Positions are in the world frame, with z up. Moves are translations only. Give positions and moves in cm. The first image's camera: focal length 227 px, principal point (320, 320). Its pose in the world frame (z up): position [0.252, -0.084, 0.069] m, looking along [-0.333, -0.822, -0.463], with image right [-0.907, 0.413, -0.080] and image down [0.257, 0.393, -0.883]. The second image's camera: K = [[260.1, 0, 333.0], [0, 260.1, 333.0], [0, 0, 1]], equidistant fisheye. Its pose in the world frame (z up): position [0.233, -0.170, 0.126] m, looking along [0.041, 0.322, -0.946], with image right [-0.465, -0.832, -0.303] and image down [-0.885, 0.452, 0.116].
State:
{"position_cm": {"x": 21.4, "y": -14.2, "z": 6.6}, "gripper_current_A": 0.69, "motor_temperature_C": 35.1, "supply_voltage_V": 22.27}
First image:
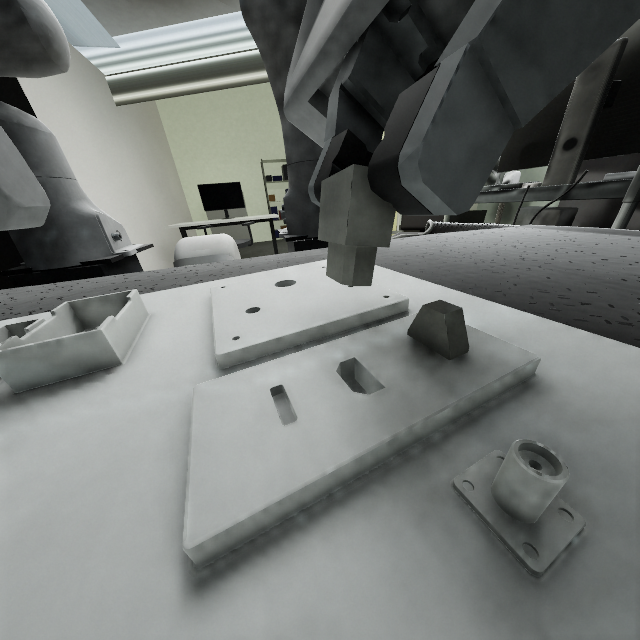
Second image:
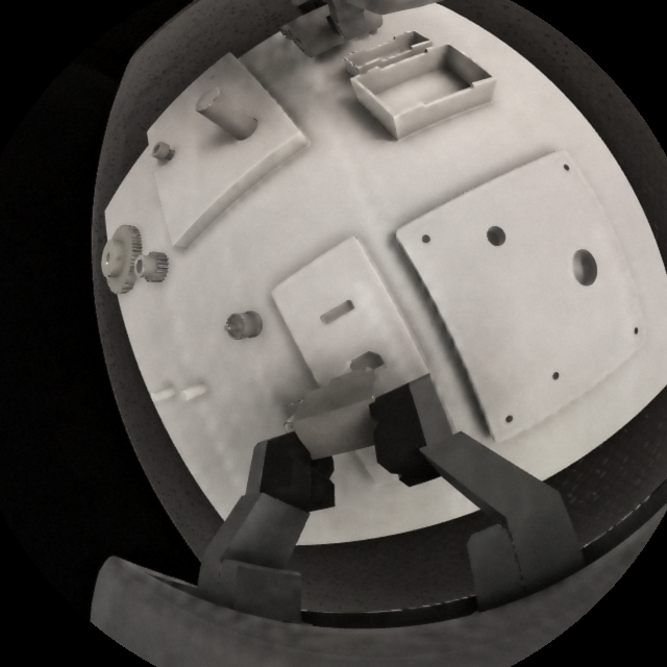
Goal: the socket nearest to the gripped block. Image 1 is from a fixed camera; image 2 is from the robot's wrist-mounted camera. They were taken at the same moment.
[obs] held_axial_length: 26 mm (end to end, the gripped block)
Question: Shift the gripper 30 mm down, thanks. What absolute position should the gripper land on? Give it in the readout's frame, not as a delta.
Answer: {"x": 21.4, "y": -14.2, "z": 3.6}
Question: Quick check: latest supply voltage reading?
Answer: 22.27 V
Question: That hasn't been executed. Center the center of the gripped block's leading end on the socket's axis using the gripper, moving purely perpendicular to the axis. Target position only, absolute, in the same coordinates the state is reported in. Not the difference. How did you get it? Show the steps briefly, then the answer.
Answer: Now at {"x": 21.4, "y": -14.2, "z": 6.6}
Move by {"x": -0.1, "y": 0.4, "z": 0.0}
x: 21.4 - 0.1 = 21.3
y: -14.2 + 0.4 = -13.8
z: 6.6 + 0.0 = 6.6
=> {"x": 21.3, "y": -13.8, "z": 6.6}
